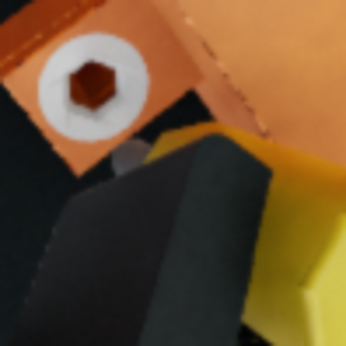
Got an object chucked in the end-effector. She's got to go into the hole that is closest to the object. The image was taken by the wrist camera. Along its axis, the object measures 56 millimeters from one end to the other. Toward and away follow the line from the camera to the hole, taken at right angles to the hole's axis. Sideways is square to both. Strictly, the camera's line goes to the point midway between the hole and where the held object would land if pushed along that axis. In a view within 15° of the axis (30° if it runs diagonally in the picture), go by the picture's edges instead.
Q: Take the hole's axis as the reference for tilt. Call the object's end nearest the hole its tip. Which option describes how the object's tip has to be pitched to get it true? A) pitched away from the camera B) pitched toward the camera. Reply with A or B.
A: B

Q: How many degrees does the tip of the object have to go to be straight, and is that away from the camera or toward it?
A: 6°, toward the camera

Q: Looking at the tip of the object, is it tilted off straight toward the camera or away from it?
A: Away

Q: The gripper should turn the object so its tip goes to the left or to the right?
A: So the tip goes to the right.

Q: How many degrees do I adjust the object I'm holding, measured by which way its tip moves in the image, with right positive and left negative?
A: 12°

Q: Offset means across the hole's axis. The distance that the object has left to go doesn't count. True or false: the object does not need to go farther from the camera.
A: True

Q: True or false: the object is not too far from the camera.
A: False
